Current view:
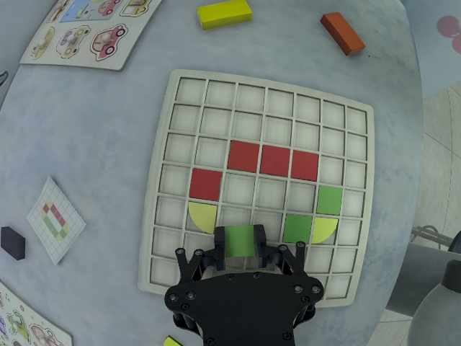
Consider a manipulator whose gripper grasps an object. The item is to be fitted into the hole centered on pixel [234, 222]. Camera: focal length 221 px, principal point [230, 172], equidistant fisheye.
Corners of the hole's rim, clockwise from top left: [221, 205], [251, 209], [247, 239], [217, 235]
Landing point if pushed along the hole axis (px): [238, 237]
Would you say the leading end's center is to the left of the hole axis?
No
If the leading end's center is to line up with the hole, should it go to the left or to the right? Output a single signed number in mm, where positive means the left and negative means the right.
3.5
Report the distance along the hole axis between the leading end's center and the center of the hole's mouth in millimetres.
Unclear from nearly end-on: about 0 to 20 mm. A side view would settle it.
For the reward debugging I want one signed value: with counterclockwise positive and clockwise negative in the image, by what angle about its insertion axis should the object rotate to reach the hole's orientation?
-10.6°
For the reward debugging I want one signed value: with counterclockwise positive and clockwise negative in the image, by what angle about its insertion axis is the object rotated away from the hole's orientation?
10.6°
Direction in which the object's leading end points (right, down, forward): [0.01, 0.20, 0.98]
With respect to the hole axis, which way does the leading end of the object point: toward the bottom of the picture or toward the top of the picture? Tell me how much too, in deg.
Can't tell exactly from this view: probably between 13.0° up and 44.0° down. A closer look or another angle would help.
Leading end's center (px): [239, 240]
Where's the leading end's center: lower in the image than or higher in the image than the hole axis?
Lower
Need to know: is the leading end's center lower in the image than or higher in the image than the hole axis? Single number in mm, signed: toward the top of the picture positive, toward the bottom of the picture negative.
-13.9
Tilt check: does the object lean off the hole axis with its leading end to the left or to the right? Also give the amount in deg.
Can't tell exactly from this view: somewhere between 10.0° left and 46.0° right. I'd look again from closer, or from another side.
